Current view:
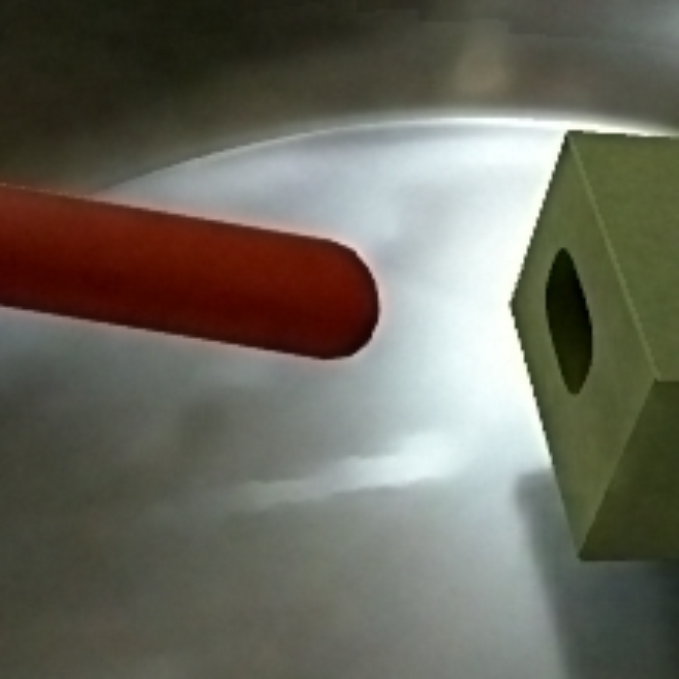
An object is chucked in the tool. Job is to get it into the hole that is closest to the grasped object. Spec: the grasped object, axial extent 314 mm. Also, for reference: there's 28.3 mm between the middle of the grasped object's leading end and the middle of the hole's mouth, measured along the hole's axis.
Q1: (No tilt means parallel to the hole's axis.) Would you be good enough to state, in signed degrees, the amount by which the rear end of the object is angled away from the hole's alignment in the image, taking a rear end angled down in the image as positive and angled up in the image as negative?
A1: -7.4°
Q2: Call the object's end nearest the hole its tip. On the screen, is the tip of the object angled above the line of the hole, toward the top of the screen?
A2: No
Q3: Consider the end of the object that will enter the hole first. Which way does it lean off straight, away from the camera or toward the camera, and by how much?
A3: Away from the camera, 6.5°
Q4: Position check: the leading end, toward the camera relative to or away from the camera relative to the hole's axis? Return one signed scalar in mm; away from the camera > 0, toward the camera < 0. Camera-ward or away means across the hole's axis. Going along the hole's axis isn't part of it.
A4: -7
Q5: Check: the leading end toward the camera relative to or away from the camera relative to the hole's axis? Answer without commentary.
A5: Toward
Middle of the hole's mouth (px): x=568, y=320
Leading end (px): x=372, y=305
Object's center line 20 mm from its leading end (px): x=214, y=279
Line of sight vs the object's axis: 71.6°
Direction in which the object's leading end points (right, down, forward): [0.89, 0.20, 0.40]
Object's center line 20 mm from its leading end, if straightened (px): x=208, y=301
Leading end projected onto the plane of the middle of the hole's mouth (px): x=586, y=312
